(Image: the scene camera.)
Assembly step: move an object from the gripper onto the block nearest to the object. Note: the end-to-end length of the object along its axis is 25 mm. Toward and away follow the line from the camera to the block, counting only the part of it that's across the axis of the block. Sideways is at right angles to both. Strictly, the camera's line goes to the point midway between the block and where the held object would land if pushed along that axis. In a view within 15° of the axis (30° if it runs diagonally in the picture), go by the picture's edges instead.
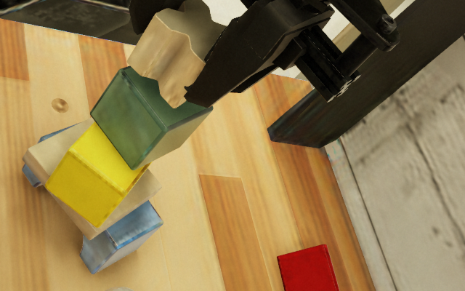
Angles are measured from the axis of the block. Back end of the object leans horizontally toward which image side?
Left
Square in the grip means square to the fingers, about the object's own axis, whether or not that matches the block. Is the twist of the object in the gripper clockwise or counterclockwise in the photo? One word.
counterclockwise
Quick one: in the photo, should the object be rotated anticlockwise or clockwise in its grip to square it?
It should be rotated clockwise in its grip.
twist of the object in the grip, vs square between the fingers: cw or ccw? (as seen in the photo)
ccw
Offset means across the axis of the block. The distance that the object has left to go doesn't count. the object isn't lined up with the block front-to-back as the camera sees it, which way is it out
forward, toward the camera
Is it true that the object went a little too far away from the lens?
No
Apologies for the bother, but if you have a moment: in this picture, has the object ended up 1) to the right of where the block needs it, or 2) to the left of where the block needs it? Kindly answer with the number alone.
2
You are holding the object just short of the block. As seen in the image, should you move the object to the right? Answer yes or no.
Yes
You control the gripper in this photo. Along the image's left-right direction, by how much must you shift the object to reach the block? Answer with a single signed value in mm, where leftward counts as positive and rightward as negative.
-3 mm
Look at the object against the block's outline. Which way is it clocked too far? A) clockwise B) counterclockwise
B
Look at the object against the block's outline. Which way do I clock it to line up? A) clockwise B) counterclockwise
A
